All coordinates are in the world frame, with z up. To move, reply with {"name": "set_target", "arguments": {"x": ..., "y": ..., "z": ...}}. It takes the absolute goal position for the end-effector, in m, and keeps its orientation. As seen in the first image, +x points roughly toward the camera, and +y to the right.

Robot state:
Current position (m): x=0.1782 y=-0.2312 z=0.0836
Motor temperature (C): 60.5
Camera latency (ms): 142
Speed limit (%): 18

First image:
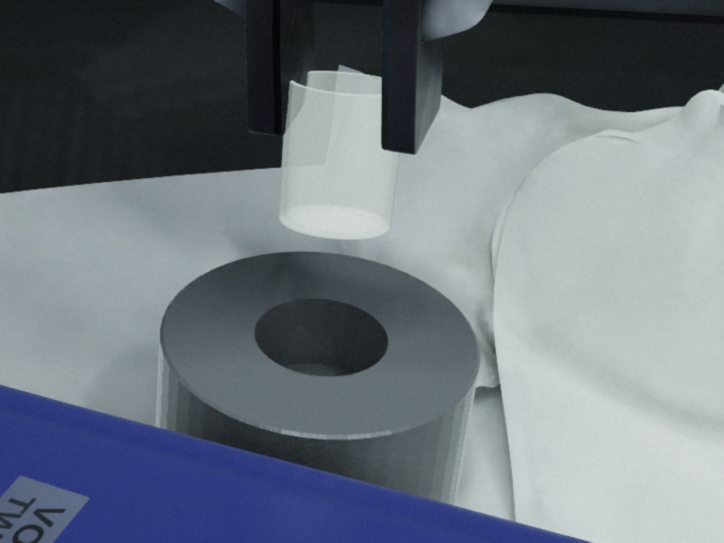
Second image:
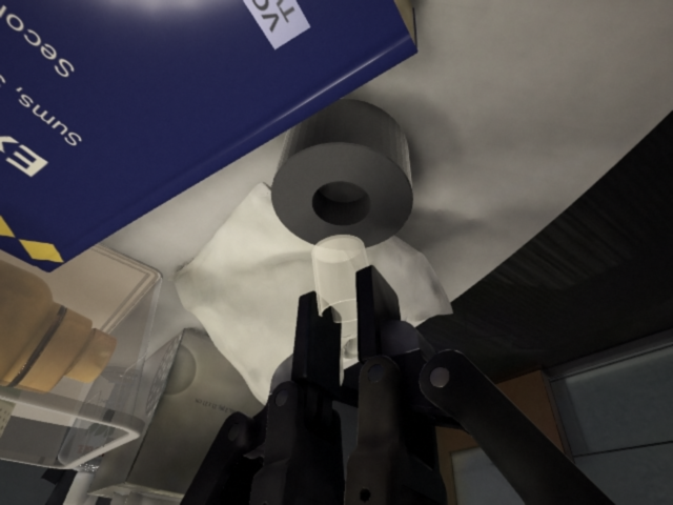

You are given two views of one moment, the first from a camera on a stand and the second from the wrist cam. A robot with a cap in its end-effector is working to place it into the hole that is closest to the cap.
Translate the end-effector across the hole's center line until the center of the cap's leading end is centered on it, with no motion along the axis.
{"name": "set_target", "arguments": {"x": 0.1784, "y": -0.2314, "z": 0.0836}}
